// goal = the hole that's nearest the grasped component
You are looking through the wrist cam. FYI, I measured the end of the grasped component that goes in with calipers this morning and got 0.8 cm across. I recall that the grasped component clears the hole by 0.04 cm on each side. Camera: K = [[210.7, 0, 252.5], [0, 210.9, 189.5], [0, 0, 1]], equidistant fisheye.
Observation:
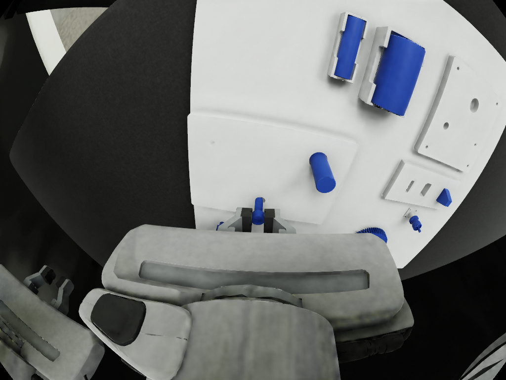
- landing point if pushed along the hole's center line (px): x=259, y=198
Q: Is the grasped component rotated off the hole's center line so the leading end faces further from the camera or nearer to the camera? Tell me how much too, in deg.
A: further, 1°
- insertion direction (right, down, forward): [0.08, -0.63, 0.77]
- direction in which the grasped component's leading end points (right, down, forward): [0.06, -0.63, 0.78]
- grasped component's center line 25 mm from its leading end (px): x=258, y=218
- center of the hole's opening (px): x=260, y=200
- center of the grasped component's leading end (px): x=259, y=200
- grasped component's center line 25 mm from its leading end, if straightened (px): x=257, y=218
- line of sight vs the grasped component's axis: 42°
